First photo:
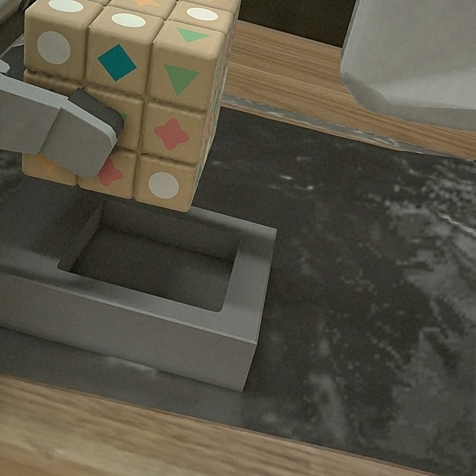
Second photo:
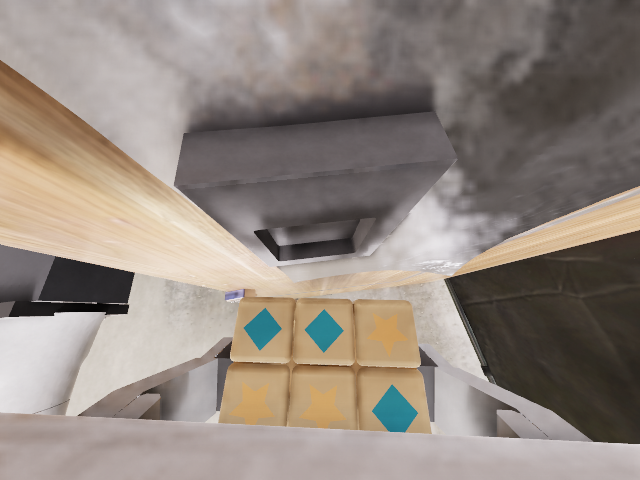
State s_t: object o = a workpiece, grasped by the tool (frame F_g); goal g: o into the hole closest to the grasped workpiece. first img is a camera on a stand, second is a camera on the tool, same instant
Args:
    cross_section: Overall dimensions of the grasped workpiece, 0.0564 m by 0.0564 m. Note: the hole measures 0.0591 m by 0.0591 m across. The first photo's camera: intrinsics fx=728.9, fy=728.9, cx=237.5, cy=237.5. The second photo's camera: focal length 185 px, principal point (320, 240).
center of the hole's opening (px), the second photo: (316, 244)

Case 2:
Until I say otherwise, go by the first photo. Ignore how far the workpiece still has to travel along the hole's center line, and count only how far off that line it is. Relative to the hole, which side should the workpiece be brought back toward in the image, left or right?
Right

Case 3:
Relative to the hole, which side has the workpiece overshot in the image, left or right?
Left

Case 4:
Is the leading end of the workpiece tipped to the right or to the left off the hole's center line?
right

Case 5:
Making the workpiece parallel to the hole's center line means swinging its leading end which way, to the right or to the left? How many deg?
3° left
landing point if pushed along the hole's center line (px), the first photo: (111, 237)
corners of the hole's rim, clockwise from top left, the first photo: (104, 198), (241, 235), (220, 313), (54, 268)

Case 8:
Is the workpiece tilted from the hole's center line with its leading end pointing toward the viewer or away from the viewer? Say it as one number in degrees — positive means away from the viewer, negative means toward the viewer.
8
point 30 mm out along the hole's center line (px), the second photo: (322, 294)

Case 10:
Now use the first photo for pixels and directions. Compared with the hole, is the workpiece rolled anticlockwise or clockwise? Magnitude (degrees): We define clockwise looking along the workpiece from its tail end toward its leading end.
1° anticlockwise
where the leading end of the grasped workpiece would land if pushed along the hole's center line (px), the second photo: (316, 233)
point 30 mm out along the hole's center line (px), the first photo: (171, 180)

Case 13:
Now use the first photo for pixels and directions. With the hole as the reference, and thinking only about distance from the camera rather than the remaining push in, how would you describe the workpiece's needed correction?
Closer to the camera

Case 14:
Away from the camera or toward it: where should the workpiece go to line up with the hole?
Toward it
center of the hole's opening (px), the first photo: (156, 250)
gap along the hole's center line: 35 mm
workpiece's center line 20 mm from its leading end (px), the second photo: (324, 352)
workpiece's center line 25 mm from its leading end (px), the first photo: (133, 91)
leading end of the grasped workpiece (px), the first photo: (126, 154)
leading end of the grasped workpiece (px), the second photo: (324, 302)
